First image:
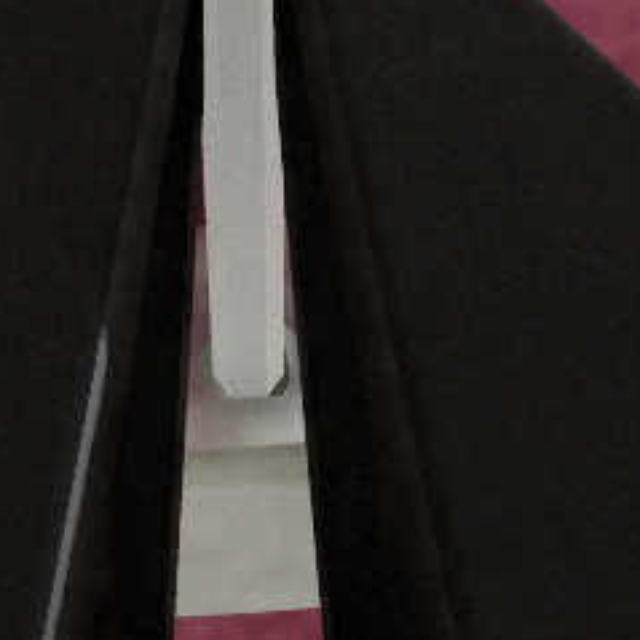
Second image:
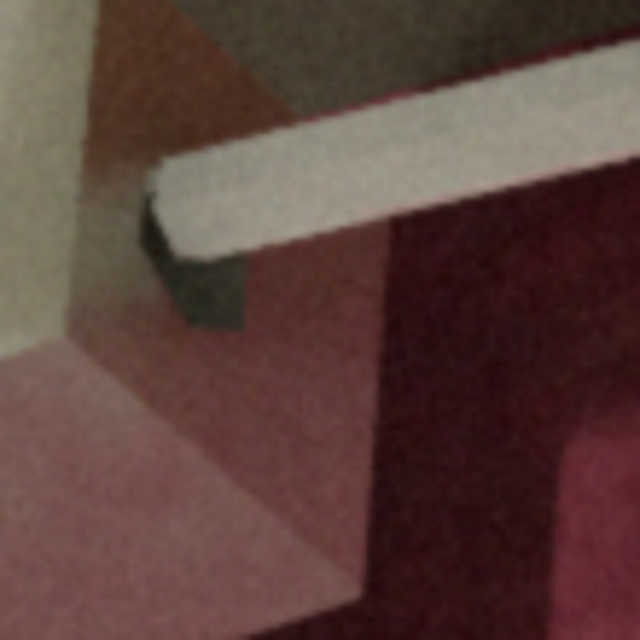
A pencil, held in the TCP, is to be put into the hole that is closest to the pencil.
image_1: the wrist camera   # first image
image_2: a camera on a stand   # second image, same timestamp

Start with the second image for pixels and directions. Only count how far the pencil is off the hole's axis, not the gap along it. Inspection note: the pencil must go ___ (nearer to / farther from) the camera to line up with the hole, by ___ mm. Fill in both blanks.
Farther from, 2.3 mm
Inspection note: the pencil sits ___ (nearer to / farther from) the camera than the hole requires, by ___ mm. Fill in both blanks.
Nearer to, 2.3 mm
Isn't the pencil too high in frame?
Yes
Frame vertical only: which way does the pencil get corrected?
Toward the bottom
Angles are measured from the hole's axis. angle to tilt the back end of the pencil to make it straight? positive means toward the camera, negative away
-4°
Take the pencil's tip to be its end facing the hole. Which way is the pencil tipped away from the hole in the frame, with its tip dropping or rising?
rising
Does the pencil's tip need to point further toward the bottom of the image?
Yes
